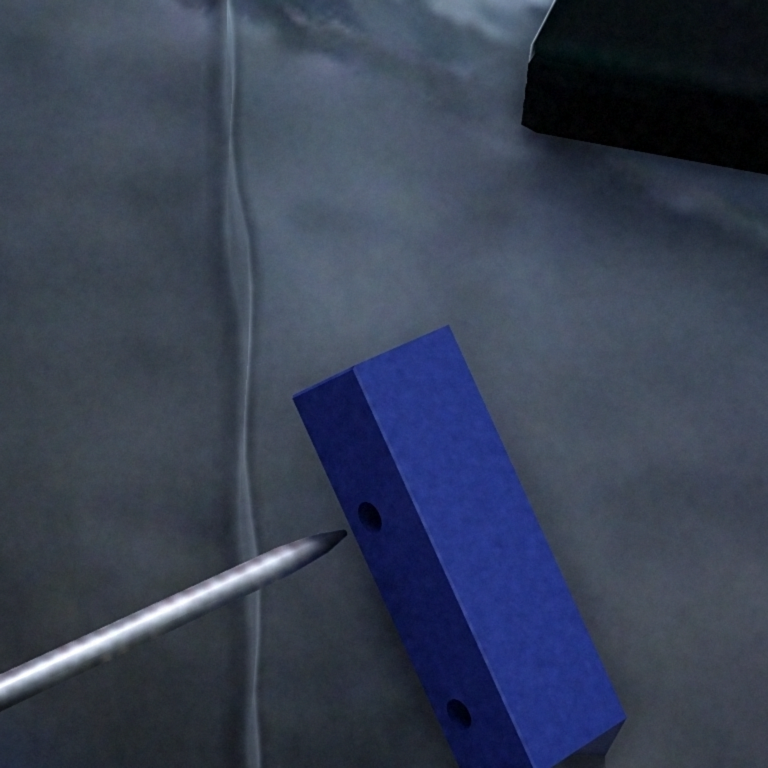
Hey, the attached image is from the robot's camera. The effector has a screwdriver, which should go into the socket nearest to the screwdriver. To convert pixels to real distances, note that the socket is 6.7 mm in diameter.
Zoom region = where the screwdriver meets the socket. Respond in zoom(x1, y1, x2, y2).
zoom(220, 440, 380, 600)
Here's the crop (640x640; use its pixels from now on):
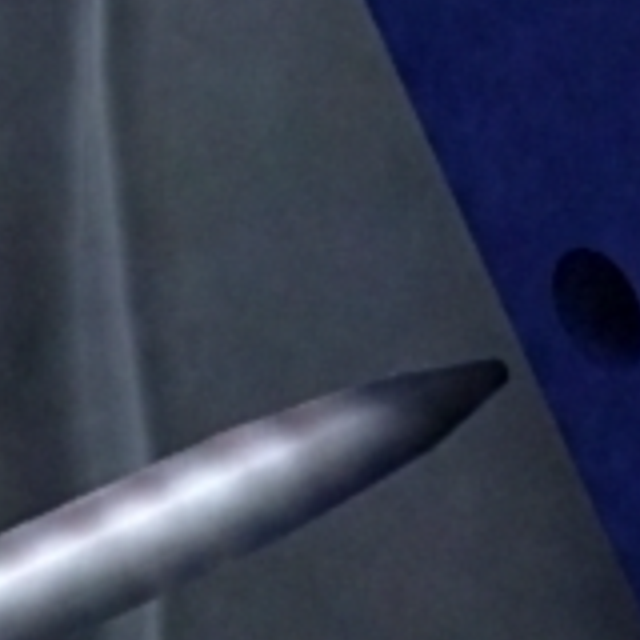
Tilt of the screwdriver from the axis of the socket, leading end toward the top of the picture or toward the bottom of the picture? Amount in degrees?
Down, 1°
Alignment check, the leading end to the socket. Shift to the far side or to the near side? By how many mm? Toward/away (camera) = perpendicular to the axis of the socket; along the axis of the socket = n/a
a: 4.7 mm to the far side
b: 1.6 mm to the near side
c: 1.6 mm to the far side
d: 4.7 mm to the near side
b
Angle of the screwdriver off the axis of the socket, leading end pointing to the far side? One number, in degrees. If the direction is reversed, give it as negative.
1
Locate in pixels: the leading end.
(499, 371)
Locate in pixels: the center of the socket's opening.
(599, 310)
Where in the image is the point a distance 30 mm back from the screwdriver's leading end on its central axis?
(27, 593)
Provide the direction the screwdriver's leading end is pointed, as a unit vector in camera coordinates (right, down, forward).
[0.72, -0.30, 0.63]
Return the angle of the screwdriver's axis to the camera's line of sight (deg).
54°
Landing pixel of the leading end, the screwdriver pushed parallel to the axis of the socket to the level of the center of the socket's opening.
(586, 327)
